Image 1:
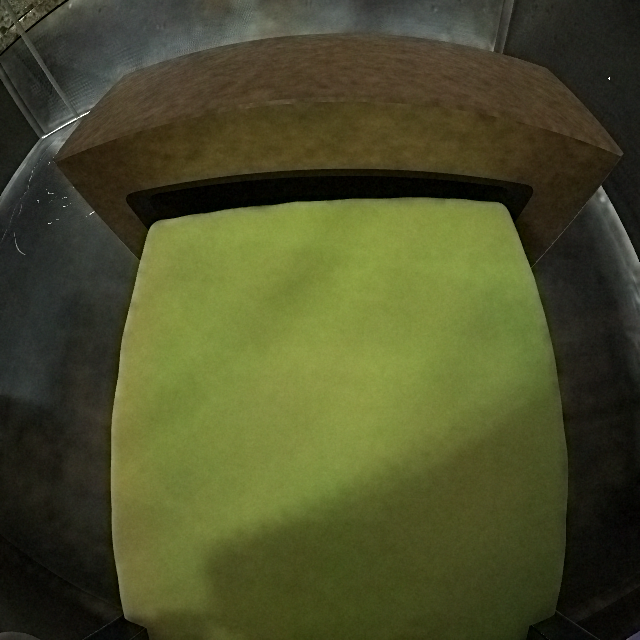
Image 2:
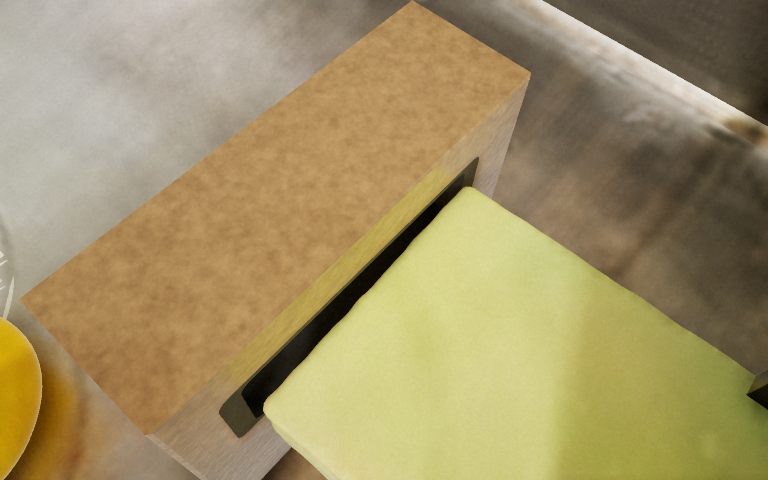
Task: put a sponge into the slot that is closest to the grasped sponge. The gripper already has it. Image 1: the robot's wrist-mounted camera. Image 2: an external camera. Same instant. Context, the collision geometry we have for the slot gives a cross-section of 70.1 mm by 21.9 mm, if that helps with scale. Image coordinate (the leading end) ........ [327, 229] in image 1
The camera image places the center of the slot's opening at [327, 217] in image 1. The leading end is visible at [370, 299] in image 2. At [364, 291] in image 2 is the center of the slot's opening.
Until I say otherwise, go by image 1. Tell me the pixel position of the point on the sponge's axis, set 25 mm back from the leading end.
[332, 353]
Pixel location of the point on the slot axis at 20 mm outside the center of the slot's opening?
[326, 309]
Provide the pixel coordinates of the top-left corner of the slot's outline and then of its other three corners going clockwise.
[145, 195], [512, 188], [474, 252], [186, 255]
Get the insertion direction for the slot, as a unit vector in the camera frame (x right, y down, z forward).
[0.02, -0.93, 0.38]
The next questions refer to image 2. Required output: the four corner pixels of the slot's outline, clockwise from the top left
[239, 391], [465, 170], [454, 220], [256, 420]
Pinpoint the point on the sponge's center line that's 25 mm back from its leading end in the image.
[459, 368]
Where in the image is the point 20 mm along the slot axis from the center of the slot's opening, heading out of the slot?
[432, 348]
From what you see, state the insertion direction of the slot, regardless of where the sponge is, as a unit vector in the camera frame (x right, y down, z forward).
[-0.75, -0.58, 0.31]
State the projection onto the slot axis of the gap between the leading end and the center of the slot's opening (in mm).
2.0
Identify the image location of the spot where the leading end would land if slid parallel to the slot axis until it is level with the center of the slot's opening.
[364, 294]
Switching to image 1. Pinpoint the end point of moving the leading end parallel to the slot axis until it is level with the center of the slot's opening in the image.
[327, 222]
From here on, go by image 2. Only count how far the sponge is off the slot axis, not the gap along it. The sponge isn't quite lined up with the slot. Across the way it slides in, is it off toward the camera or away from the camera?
away
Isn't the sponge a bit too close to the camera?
No
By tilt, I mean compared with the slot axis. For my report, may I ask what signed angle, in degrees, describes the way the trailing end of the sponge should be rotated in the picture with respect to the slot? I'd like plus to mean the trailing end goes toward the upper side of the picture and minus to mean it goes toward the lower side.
-2°
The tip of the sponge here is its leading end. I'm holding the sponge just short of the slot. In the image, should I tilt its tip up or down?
Up
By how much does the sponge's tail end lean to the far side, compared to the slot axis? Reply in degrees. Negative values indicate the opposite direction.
1
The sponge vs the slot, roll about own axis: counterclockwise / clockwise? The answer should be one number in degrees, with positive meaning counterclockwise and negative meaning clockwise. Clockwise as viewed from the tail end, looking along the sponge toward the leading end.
1
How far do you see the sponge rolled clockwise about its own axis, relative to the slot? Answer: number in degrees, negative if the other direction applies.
-1
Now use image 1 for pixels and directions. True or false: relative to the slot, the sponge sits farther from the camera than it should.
True
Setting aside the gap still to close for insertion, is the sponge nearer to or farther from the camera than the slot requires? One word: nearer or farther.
farther
